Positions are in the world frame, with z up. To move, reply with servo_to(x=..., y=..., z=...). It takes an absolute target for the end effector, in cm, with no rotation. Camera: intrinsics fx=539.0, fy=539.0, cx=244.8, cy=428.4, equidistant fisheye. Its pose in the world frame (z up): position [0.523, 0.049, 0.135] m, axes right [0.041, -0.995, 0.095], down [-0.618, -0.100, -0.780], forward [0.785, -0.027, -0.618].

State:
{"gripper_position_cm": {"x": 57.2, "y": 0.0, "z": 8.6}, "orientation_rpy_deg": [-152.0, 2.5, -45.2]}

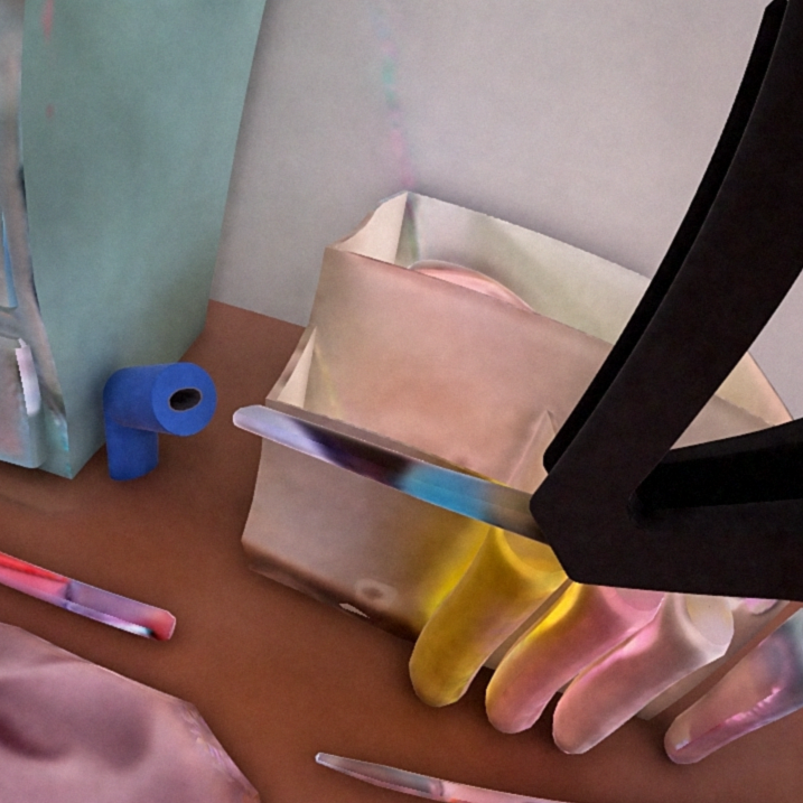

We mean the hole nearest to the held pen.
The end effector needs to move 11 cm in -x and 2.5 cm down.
servo_to(x=46.2, y=0.0, z=6.1)
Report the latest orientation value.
[-152.0, 2.5, -45.2]
